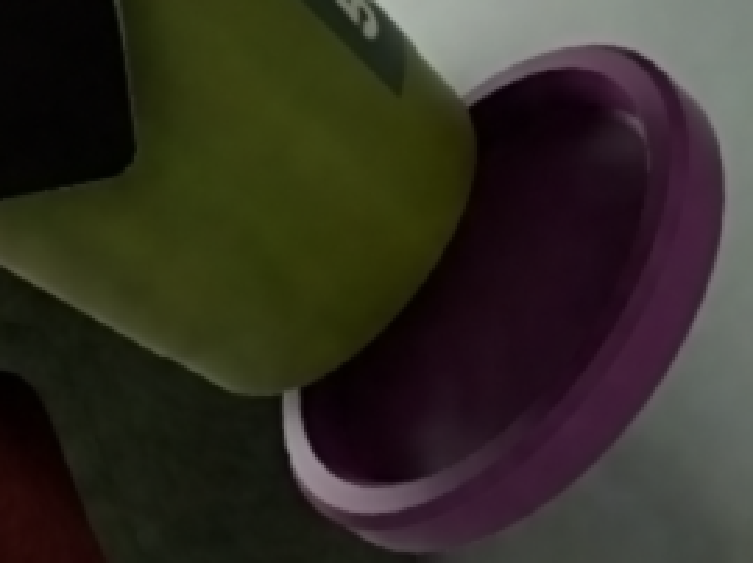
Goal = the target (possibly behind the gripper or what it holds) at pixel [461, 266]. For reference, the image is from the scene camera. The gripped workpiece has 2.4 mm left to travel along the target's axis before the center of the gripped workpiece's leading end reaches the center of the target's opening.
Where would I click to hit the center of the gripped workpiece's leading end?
(341, 240)

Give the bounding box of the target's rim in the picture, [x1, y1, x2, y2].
[303, 75, 643, 482]

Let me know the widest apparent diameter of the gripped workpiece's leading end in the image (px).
374 px

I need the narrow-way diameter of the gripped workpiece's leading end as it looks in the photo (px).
172 px

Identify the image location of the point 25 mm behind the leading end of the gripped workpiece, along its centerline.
(156, 91)

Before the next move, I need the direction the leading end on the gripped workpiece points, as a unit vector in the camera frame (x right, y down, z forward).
[0.68, 0.59, 0.43]

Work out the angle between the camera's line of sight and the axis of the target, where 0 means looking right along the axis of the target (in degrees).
59 deg

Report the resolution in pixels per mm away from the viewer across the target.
5.7

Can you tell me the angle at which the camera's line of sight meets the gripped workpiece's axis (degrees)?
62 deg

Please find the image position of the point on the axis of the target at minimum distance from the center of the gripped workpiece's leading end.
(443, 253)

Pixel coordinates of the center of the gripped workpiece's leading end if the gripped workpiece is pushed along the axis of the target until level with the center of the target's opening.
(358, 252)

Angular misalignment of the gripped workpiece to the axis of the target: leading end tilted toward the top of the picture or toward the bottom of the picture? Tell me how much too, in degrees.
Down, 3 deg

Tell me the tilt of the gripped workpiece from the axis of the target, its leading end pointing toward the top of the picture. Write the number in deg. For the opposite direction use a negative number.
-3

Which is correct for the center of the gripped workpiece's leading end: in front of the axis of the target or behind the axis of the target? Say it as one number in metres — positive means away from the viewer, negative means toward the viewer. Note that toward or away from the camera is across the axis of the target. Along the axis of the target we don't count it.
0.018

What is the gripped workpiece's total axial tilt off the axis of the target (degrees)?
3 deg

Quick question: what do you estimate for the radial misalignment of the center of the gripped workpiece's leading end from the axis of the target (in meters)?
0.018 m
